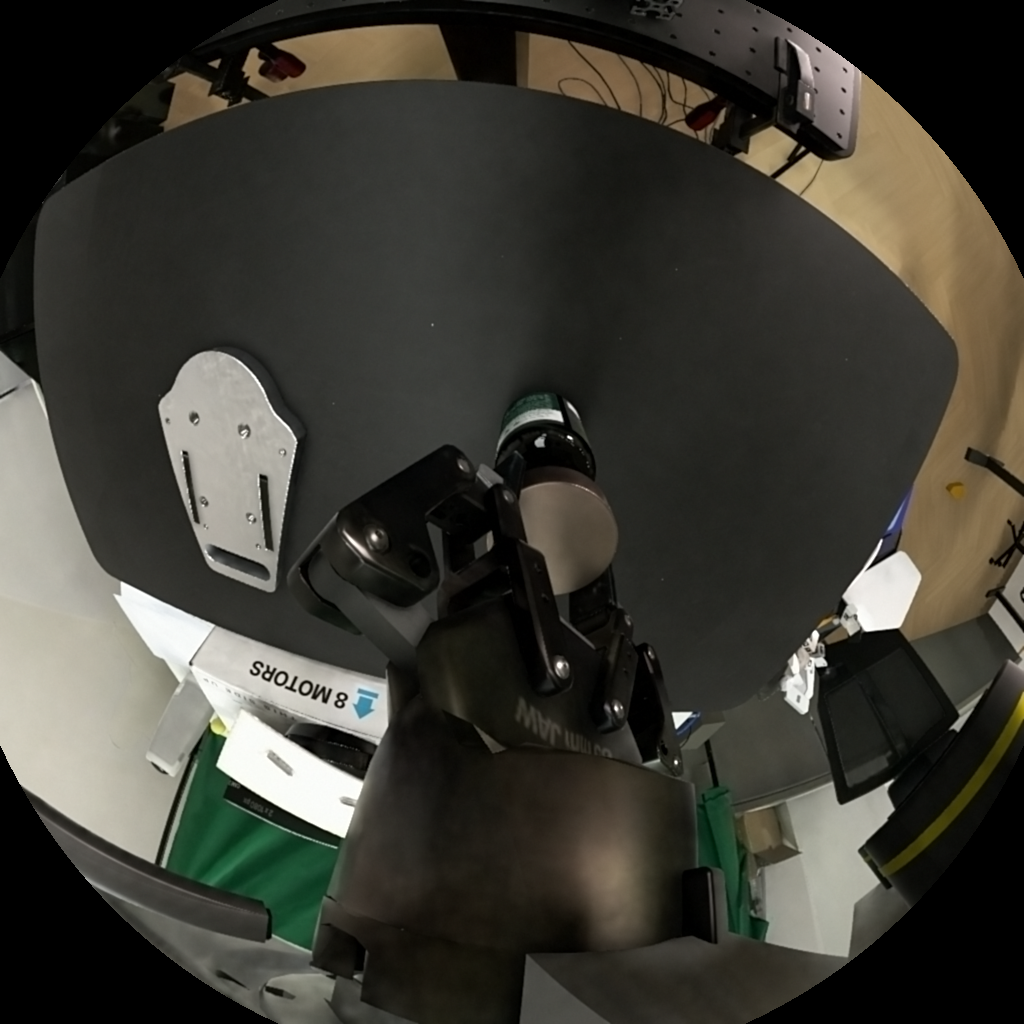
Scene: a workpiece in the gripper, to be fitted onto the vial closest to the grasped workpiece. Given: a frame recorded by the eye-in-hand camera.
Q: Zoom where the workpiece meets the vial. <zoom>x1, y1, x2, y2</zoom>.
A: <zoom>420, 400, 660, 640</zoom>
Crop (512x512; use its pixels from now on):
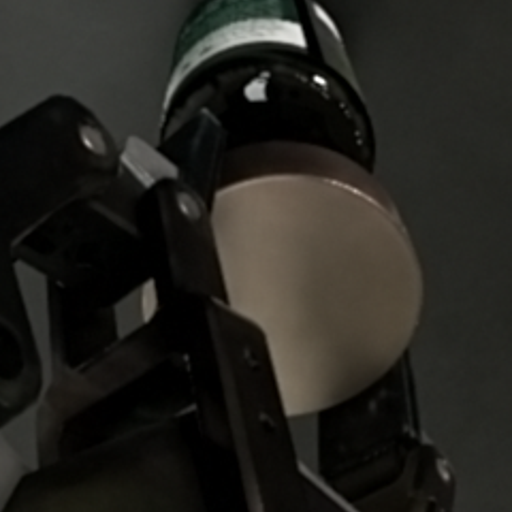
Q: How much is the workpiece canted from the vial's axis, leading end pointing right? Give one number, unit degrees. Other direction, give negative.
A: -1
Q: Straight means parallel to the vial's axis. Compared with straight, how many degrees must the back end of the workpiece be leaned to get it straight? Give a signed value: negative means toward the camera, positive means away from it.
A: +5°
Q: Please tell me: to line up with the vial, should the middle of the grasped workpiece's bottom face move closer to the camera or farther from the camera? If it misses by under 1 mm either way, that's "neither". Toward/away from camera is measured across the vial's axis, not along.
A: Farther
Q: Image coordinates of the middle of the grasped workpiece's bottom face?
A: [277, 262]
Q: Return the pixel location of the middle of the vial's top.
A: [272, 204]
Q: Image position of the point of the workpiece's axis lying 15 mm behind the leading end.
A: [281, 299]
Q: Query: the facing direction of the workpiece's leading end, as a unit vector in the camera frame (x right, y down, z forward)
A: [0.03, -0.45, 0.89]
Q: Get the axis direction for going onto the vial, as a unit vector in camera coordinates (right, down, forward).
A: [0.03, -0.53, 0.85]
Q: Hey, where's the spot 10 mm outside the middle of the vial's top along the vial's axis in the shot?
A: [274, 224]
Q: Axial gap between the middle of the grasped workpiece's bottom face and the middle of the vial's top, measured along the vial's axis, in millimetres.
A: 43.7 mm
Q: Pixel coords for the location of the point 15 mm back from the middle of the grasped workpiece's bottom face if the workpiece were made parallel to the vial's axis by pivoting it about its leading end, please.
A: [281, 305]
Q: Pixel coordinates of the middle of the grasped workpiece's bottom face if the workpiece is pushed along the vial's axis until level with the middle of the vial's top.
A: [268, 166]
